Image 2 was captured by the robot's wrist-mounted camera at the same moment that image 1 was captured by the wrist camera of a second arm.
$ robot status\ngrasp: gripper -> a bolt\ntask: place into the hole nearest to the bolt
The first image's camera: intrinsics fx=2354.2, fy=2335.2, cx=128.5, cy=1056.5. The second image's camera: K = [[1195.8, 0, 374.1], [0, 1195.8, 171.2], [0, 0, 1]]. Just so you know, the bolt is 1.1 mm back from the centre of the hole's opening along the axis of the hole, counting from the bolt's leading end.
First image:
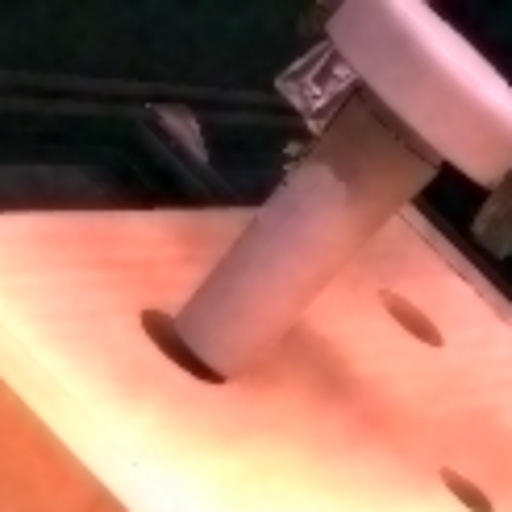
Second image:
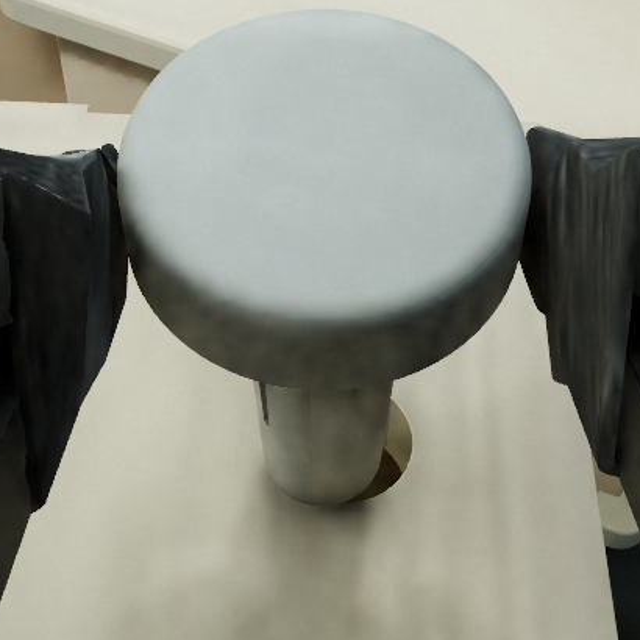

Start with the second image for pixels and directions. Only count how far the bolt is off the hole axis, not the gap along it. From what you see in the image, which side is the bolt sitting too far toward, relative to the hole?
The left
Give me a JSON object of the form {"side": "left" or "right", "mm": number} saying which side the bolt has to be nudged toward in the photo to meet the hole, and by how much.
{"side": "right", "mm": 2.4}
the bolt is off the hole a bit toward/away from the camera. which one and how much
toward, 2.4 mm
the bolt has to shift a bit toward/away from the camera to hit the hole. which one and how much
away, 2.4 mm
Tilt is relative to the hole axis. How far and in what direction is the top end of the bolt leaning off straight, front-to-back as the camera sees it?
5° toward the camera
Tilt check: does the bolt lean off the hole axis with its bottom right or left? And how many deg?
1 deg right
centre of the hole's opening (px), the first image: x=184, y=346
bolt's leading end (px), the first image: x=206, y=351
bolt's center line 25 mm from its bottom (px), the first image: x=315, y=222
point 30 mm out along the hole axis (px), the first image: x=306, y=187
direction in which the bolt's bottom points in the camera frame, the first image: [-0.63, 0.62, 0.47]
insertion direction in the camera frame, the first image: [-0.58, 0.61, 0.55]
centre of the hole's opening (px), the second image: x=343, y=439
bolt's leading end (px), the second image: x=322, y=451
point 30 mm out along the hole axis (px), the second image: x=354, y=280
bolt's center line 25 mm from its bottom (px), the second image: x=323, y=341
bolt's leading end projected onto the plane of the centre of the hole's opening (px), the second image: x=322, y=456
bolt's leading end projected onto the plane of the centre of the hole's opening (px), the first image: x=201, y=356
